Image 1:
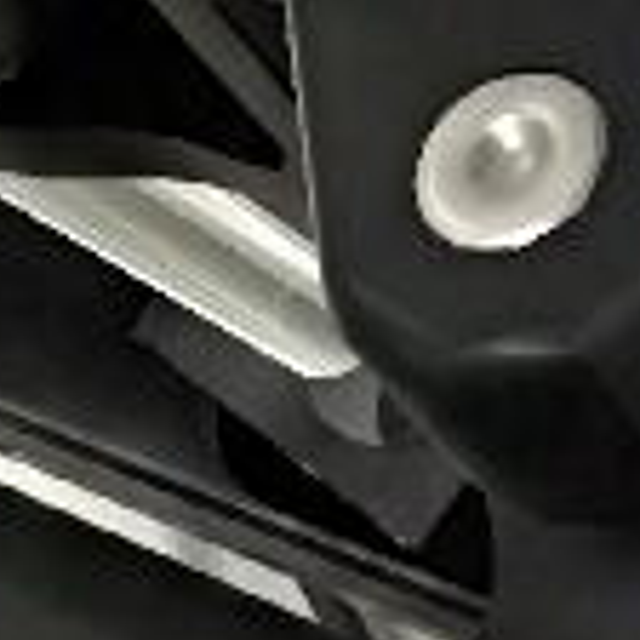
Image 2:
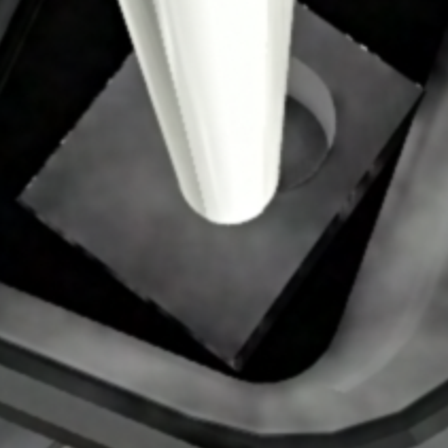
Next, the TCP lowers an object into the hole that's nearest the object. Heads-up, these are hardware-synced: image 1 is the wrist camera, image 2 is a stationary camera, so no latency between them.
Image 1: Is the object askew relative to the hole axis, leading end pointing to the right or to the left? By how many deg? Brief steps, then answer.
Leading end at [325, 321]
50 mm back along its center line: [119, 189]
If it were straight, that would be at [116, 180]
The difference has a component of 3.0 px to the right
At about 12.3 px/mm, that's 3.0 / 12.3 = 0.2 mm
Its tail end leans asin(0.2 / 50) = 0° that way
Answer: 0 degrees

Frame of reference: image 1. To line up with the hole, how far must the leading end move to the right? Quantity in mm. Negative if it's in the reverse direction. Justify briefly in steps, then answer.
Leading end at [325, 321], hole at [383, 363]
Gap along the axis ≈ 0.1 mm
Pushed straight in, it lands at [325, 321]
Its miss has a component of 55.2 px to the left
Scale that way ≈ 11.03 px/mm
Offset = 55.2 / 11.03 = 5.0 mm
Answer: 5.0

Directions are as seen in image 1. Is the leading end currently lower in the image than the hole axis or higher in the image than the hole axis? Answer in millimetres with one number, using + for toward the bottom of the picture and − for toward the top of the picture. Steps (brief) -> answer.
Leading end at [325, 321], hole at [383, 363]
Gap along the axis ≈ 0.1 mm
Pushed straight in, it lands at [325, 321]
Its miss has a component of 47.7 px toward the top of the picture
Scale that way ≈ 11.37 px/mm
Offset = 47.7 / 11.37 = 4.2 mm
Answer: -4.2

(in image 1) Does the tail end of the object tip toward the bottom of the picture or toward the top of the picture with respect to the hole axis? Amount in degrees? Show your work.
Leading end at [325, 321]
50 mm back along its center line: [119, 189]
If it were straight, that would be at [116, 180]
The difference has a component of 9.7 px toward the bottom of the picture
At about 12.75 px/mm, that's 9.7 / 12.75 = 0.8 mm
Its tail end leans asin(0.8 / 50) = 1° that way, so its leading end points toward the top of the picture
Answer: 1 degree down
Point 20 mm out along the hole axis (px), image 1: [308, 313]
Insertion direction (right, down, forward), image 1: [0.41, 0.36, 0.84]
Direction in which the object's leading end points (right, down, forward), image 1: [0.41, 0.35, 0.84]
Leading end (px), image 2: [228, 172]
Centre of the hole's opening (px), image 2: [266, 120]
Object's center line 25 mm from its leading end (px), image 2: [223, 125]
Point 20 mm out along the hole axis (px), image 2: [265, 78]
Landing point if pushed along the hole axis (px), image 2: [228, 172]

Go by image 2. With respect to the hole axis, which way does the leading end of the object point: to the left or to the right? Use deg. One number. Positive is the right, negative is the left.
-1

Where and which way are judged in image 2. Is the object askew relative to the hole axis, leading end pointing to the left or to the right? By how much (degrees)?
1 degree left
